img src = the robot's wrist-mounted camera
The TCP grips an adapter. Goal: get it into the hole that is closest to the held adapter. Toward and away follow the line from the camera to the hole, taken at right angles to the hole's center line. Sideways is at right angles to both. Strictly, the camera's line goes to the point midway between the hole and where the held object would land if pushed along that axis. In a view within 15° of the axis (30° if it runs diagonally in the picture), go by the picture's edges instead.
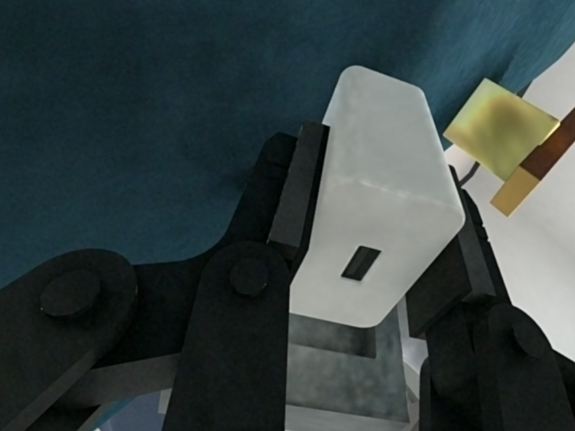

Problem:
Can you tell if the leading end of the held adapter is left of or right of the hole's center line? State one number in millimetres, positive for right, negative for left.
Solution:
-5

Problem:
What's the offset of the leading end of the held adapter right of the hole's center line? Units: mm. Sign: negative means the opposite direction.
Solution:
-5

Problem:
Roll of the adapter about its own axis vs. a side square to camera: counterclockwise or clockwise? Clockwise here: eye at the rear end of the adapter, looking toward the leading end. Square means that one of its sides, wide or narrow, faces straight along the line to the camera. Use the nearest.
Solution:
counterclockwise

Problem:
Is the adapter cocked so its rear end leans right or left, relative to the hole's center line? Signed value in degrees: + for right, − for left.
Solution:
1

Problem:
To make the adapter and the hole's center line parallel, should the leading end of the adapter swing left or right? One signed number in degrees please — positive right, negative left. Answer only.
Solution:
1

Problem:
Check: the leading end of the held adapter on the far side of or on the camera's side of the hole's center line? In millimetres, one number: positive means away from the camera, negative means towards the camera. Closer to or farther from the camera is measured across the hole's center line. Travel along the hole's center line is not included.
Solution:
-6

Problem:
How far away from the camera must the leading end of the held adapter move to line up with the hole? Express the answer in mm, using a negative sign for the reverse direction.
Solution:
6

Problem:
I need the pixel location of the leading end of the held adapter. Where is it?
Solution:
[331, 239]

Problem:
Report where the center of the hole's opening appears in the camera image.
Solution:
[332, 268]

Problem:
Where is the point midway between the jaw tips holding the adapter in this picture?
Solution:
[366, 182]

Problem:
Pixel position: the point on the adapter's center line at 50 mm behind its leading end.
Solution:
[396, 119]

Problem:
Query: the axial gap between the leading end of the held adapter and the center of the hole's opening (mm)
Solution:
19 mm

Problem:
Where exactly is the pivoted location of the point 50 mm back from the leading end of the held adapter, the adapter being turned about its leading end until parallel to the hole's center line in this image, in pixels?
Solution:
[393, 116]

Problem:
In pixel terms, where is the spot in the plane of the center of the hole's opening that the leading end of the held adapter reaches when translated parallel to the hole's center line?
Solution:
[314, 273]

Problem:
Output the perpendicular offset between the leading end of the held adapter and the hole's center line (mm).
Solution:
7 mm
